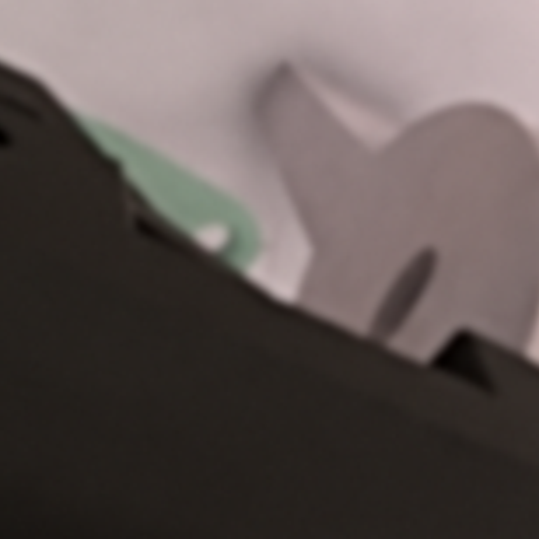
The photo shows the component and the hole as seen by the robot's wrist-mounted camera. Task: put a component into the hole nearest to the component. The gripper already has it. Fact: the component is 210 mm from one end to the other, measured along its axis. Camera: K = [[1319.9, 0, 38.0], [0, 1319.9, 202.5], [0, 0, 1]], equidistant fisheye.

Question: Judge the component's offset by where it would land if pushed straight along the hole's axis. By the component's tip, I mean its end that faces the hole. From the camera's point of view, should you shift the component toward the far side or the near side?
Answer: The far side

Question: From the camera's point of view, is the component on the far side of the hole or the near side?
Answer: The near side

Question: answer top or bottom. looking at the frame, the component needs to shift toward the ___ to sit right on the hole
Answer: top
